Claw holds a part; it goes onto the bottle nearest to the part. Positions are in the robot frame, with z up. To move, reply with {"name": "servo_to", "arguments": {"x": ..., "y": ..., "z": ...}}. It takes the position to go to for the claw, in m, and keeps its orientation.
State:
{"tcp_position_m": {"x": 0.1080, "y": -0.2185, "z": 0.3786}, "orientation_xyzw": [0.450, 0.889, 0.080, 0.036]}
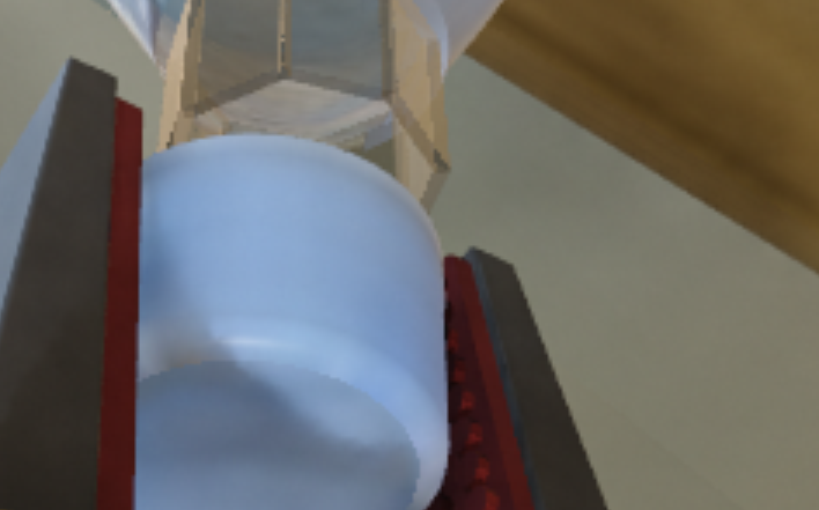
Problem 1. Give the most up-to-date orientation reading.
[0.450, 0.889, 0.080, 0.036]
